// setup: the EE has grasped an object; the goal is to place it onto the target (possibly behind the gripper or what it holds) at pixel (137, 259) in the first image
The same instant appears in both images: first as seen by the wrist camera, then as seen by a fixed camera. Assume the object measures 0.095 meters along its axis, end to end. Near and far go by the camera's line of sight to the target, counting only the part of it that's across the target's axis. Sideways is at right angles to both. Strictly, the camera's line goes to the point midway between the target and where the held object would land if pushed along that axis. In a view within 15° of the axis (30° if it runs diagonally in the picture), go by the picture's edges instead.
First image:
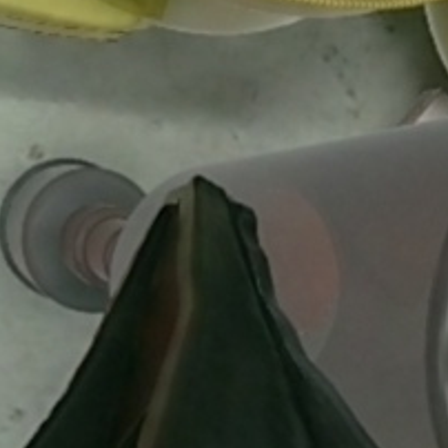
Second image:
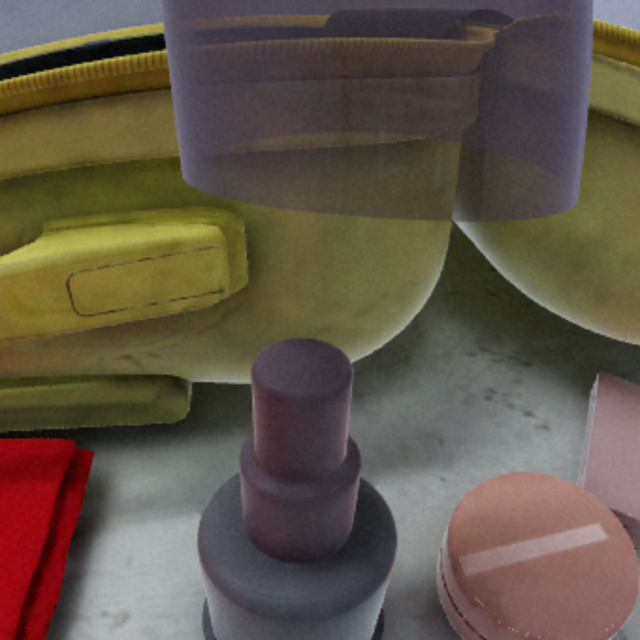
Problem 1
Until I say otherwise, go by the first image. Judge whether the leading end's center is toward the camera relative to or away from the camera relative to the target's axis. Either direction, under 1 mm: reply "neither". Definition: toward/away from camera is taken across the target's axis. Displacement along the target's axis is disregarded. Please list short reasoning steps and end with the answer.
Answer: The first image: leading end at (231, 286), target at (137, 259)
The second image: leading end at (380, 161), target at (302, 362)
Let g be the gap along the axis, d the offset away from the first image's camera, and s the offset downward in the first image
s ≈ -1.6 mm
In the first image it looks 19.2 mm out along the axis: 0.31 g + 0.95 d + 0.01 s = 19.2
In the second image it looks 26.0 mm out along the axis: 0.81 g - 0.02 d - 0.58 s = 26.0
Solving: g = 31.2 mm, d = 10.0 mm
Answer: away
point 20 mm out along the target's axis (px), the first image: (165, 270)
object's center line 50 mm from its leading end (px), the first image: (375, 307)
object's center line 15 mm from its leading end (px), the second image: (378, 46)
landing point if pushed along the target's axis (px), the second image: (367, 359)
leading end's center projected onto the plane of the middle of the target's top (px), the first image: (178, 267)
